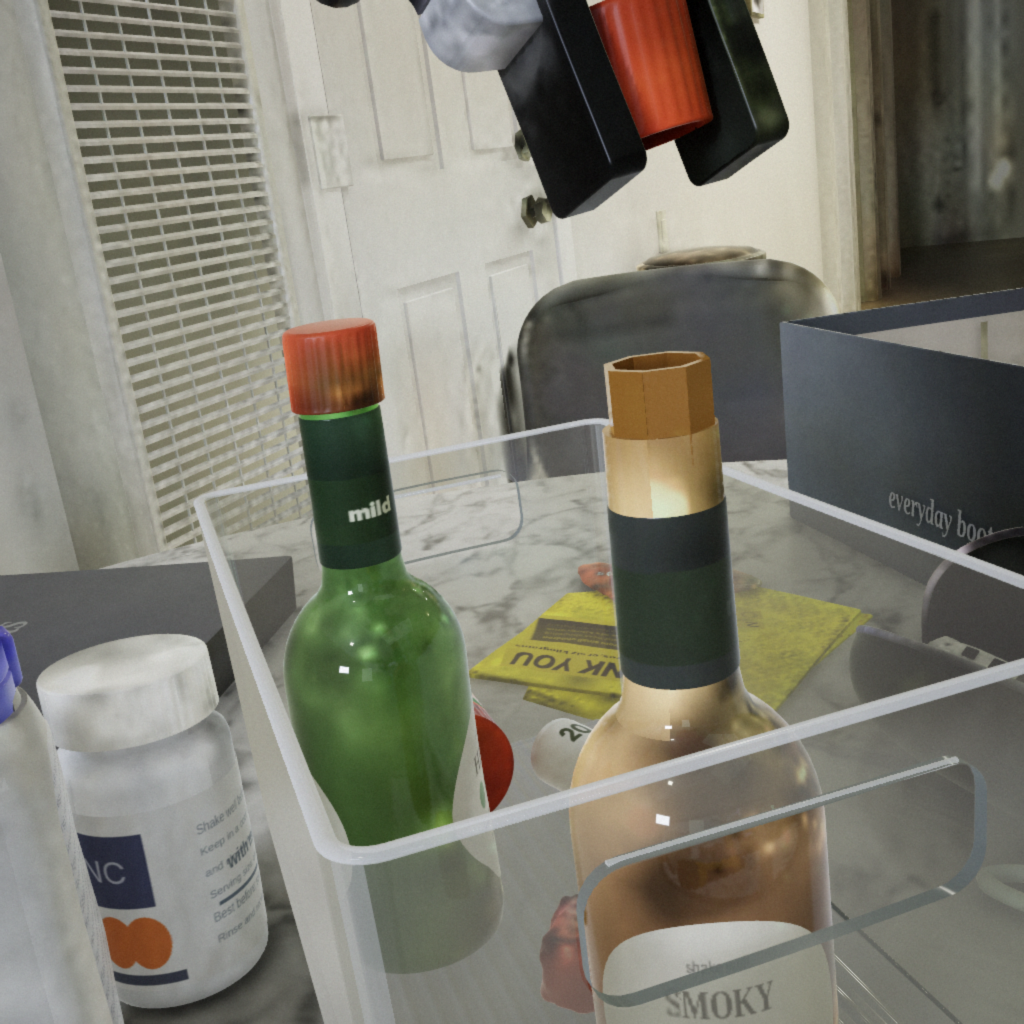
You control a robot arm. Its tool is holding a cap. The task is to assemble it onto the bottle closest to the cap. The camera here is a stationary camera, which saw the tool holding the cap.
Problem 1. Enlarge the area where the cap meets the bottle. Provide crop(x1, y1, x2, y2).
crop(350, 0, 930, 580)
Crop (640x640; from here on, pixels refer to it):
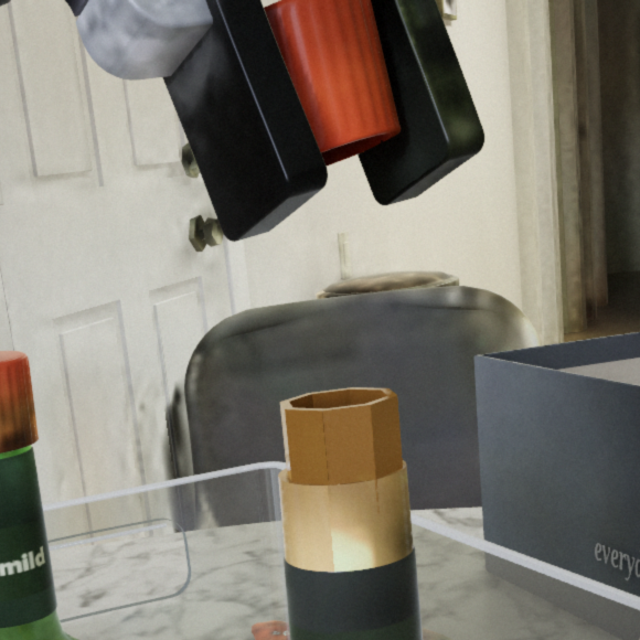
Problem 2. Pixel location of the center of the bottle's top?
[337, 398]
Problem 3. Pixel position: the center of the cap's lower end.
[326, 158]
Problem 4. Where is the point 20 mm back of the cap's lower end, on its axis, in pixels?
[286, 26]
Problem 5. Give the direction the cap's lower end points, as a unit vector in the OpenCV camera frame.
[0.32, 0.94, 0.15]
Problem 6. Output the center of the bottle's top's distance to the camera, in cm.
20.8 cm
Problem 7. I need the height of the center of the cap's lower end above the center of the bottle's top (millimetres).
36.2 mm
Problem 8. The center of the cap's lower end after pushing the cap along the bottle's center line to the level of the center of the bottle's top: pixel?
[346, 395]
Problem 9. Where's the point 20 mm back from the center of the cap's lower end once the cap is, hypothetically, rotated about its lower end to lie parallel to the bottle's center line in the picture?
[314, 16]
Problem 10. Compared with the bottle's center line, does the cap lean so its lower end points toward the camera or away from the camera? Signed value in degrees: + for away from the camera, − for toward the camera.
-6
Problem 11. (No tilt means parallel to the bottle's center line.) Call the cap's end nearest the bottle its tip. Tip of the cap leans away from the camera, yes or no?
No
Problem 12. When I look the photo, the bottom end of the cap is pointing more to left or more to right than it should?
right
